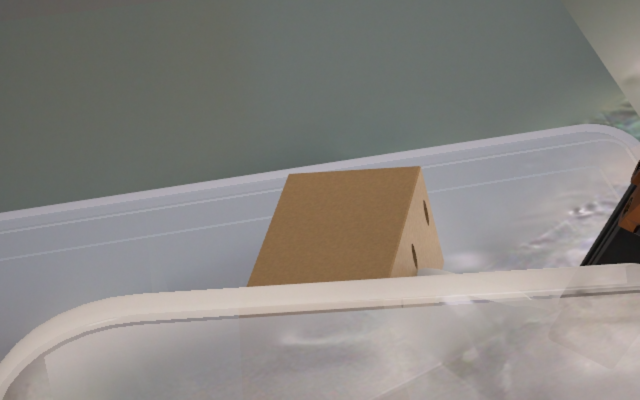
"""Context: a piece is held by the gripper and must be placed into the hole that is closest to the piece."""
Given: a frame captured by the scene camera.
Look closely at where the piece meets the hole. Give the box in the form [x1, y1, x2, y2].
[360, 220, 460, 320]
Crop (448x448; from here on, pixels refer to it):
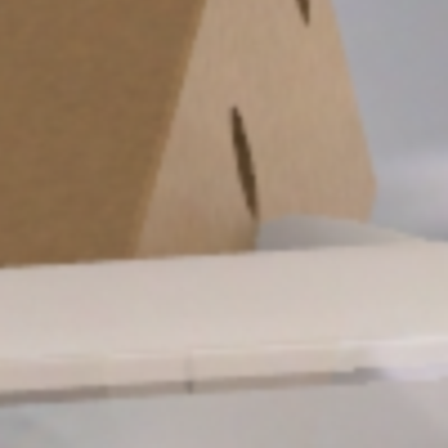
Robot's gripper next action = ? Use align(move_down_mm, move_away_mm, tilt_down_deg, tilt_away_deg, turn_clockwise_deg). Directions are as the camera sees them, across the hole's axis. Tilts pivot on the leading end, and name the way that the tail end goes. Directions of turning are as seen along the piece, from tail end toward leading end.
align(-5.1, -1.3, -16, -6, 0)
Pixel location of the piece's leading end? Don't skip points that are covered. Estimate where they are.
(257, 238)
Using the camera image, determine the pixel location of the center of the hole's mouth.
(244, 163)
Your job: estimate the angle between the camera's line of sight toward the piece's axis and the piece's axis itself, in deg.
82°
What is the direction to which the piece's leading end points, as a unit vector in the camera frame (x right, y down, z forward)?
[-0.95, -0.24, 0.21]
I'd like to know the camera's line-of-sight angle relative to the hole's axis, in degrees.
75°
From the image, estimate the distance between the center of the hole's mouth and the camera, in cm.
50.8 cm
